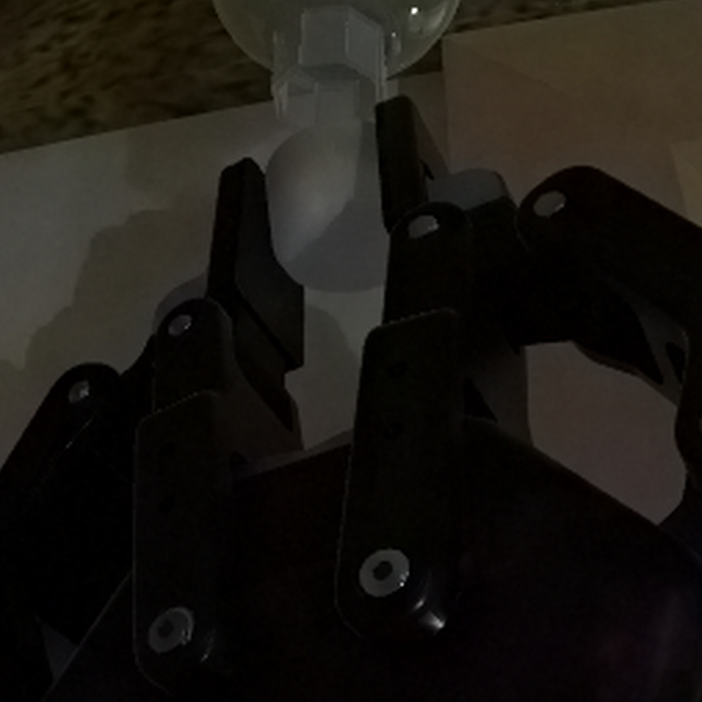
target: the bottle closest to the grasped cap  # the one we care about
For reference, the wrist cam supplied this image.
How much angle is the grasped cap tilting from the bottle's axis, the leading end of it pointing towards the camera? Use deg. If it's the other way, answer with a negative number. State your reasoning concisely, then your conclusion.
If it were straight, the grasped cap would be seen about 48° from end-on
It's seen about 48° from end-on
Its back end leans 48 - 48 = 0°
Answer: 0

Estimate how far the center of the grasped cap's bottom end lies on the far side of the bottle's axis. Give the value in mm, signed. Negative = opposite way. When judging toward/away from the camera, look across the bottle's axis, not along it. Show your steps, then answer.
Leading end at x=339, y=171, bottle at x=329, y=100
Gap along the axis ≈ 13.7 mm
Pushed straight on, it lands at x=341, y=119
Its miss has a component of 19.2 px farther from the camera
Scale that way ≈ 3.7 px/mm
Offset = 19.2 / 3.7 = 5.2 mm
Answer: +5.2

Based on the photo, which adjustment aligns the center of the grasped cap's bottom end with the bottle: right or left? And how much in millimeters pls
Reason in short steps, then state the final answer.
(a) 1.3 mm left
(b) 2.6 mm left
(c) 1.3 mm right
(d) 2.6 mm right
Leading end at x=339, y=171, bottle at x=329, y=100
Gap along the axis ≈ 13.7 mm
Pushed straight on, it lands at x=341, y=119
Its miss has a component of 13.2 px right
Scale that way ≈ 5.17 px/mm
Offset = 13.2 / 5.17 = 2.6 mm
Answer: b
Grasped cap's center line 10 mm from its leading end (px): x=345, y=212
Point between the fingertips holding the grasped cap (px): x=335, y=167
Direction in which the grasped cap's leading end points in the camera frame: [-0.15, -0.77, 0.61]
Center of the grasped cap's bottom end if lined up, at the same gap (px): x=326, y=152
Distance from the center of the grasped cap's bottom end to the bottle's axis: 5.8 mm
